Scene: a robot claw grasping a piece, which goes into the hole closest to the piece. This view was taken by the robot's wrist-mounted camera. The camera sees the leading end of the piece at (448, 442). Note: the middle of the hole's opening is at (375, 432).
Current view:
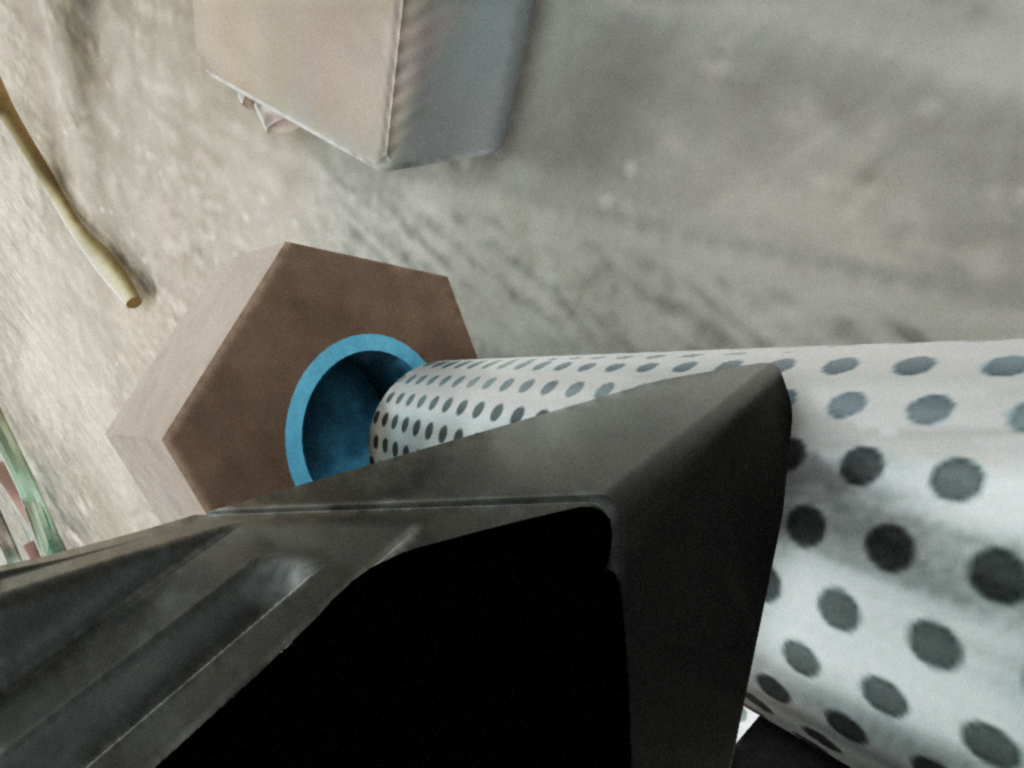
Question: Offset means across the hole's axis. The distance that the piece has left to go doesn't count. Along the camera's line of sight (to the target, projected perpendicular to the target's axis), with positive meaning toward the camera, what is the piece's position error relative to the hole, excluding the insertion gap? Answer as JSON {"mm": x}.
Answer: {"mm": -7.6}
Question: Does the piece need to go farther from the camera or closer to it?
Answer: Closer to the camera, by 7.6 mm.
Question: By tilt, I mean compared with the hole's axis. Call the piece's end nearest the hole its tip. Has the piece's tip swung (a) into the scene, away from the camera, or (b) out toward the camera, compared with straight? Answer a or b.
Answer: a
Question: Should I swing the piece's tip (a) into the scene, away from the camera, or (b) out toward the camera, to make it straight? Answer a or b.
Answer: b
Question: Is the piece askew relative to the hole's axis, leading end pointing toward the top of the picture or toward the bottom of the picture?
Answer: up
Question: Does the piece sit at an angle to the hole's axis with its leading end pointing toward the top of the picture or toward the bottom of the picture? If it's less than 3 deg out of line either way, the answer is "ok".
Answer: up
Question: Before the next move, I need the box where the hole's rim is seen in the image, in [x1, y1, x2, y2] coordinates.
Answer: [302, 350, 435, 515]
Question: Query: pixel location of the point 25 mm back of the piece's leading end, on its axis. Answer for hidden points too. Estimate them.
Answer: (509, 457)
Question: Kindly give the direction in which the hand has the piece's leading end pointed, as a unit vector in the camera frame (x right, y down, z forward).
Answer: [-0.49, -0.02, 0.87]
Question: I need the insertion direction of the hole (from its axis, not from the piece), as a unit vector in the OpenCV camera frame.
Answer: [-0.76, 0.01, 0.65]
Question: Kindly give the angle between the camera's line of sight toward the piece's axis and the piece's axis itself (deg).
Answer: 25 deg
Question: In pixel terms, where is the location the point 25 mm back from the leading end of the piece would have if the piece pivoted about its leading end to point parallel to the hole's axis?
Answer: (548, 448)
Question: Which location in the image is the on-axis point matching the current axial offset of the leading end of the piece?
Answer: (420, 434)
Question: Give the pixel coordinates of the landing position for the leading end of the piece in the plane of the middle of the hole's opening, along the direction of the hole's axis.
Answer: (403, 439)
